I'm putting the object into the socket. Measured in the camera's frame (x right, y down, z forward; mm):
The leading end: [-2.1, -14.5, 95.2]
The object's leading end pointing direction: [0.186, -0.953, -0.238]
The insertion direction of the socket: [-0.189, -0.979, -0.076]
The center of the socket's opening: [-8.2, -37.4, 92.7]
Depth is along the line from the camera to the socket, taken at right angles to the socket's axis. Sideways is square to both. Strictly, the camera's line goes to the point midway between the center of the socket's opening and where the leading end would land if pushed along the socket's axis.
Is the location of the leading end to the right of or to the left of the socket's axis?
right
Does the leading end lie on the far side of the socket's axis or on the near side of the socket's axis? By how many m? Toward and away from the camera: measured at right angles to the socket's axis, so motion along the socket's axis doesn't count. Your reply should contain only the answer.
far side, 0.0006 m
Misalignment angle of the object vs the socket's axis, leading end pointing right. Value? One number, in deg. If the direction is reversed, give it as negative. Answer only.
21
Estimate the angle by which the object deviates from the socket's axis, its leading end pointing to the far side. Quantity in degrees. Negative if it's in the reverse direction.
-10
